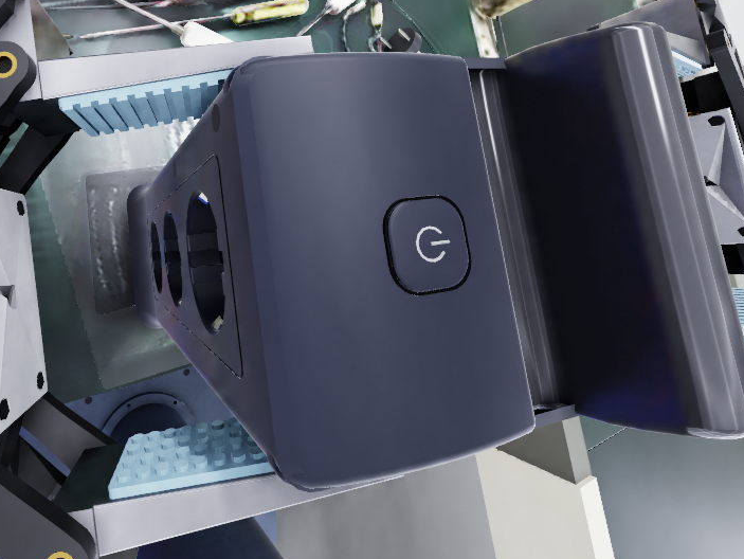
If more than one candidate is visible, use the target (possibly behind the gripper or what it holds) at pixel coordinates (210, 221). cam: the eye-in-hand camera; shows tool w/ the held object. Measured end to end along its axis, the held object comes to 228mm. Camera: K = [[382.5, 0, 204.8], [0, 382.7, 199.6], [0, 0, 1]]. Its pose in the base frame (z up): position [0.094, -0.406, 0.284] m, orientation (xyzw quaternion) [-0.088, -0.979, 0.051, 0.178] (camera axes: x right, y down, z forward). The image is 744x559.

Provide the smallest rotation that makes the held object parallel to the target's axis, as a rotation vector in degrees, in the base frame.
[-1, -7, 0]

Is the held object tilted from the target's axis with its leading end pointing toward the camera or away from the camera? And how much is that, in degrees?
Away, 7 degrees

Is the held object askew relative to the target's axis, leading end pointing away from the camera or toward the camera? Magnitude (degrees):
Away, 7 degrees

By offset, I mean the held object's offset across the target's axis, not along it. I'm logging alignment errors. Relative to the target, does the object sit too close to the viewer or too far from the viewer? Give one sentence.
It sits too close to the viewer.

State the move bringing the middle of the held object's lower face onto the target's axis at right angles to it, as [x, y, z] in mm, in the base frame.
[-16.7, -18.7, 0.0]

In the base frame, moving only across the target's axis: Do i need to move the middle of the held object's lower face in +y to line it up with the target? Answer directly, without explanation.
No
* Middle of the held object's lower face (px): (205, 248)
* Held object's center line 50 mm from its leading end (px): (224, 247)
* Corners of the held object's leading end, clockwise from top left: (124, 185), (264, 175), (281, 308), (137, 331)
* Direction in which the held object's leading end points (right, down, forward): [-0.23, 0.13, 0.97]
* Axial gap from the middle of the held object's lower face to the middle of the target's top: 23 mm
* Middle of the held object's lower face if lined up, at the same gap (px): (221, 219)
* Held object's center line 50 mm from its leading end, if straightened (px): (233, 247)
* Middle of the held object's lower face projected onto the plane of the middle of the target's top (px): (195, 248)
